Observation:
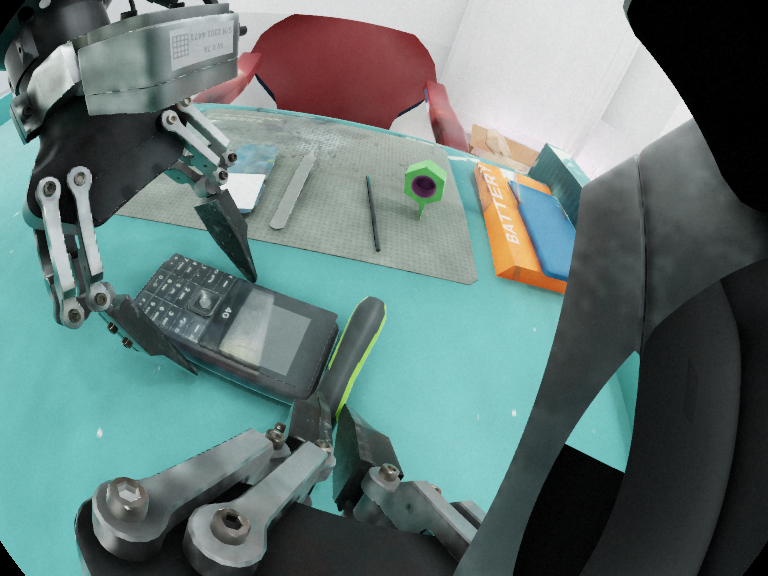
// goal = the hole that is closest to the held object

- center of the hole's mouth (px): (423, 186)
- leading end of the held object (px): (376, 301)
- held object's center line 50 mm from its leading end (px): (336, 385)
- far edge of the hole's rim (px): (419, 196)
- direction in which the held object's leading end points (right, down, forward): [0.38, -0.80, 0.45]
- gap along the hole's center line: 134.6 mm
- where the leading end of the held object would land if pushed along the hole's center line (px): (424, 187)
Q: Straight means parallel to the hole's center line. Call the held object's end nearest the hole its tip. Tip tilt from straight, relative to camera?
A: 15° toward the camera.
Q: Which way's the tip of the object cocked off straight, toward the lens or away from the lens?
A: Toward
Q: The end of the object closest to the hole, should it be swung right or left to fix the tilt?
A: It should be swung left.
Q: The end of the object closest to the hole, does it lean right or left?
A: It leans right.
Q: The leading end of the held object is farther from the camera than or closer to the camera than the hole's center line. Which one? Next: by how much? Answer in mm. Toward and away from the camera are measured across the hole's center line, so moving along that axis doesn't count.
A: farther, 0.4 mm
